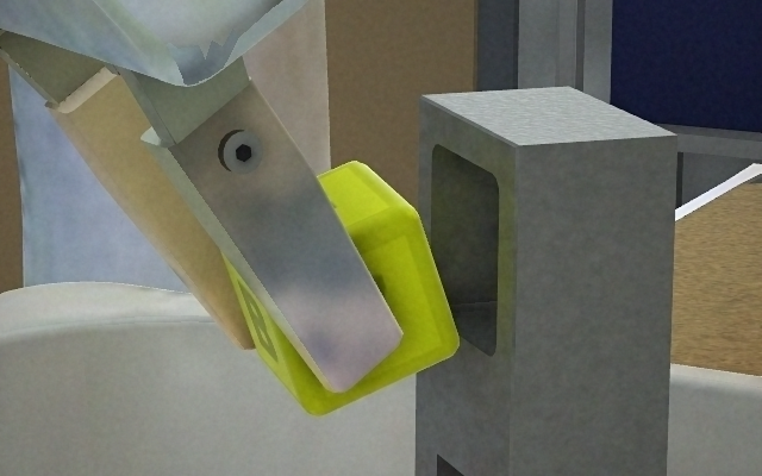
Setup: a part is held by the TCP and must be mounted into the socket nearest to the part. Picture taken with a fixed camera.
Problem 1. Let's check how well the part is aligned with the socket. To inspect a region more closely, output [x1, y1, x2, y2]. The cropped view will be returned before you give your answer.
[170, 66, 580, 476]
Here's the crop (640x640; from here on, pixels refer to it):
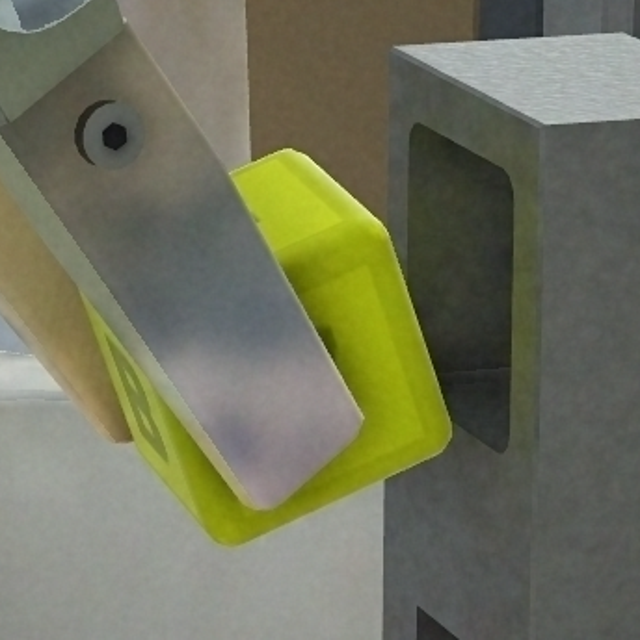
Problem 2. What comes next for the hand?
Tilt the part's back end 19° toward the top of the picture and 7° nearer to the camera, pivoting on its leading end. Turn it 6° anticlockwise, as seen from its back end. Then push it straight in.
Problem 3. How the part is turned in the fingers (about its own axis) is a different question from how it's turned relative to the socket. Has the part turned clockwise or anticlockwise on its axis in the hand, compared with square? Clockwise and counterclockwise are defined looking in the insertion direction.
Clockwise
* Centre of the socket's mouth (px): (458, 285)
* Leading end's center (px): (380, 290)
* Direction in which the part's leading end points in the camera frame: [0.89, -0.40, 0.20]
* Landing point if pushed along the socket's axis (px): (458, 284)
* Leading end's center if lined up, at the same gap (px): (381, 291)
